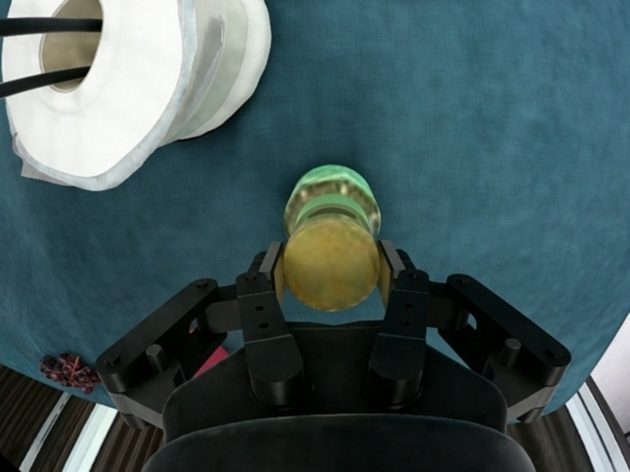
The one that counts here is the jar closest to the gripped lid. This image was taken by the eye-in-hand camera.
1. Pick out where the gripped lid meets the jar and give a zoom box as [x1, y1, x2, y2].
[240, 170, 380, 310]
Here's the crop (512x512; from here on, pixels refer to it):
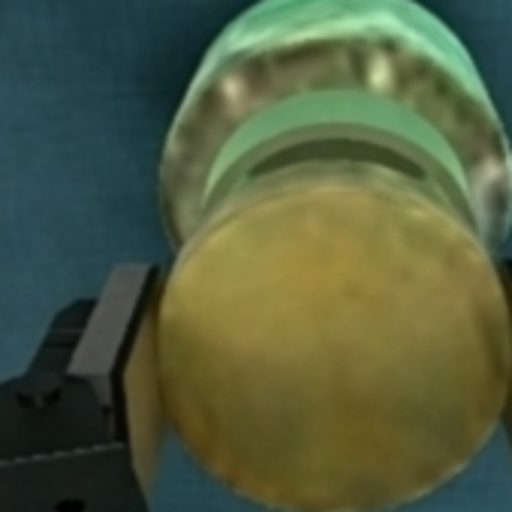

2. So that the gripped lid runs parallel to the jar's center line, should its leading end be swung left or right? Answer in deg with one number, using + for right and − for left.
+1
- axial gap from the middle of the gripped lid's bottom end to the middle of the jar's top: 14 mm
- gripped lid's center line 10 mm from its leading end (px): (333, 349)

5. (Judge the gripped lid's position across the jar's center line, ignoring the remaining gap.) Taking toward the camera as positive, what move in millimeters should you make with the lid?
3 mm
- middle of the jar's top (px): (336, 252)
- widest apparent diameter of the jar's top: 283 px
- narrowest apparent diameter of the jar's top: 246 px

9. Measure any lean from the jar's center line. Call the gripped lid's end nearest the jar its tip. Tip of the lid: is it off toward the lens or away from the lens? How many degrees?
Away from the lens, 10°

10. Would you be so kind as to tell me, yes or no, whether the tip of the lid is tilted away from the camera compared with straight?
Yes
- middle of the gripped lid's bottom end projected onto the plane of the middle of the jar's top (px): (333, 272)
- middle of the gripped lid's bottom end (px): (333, 321)
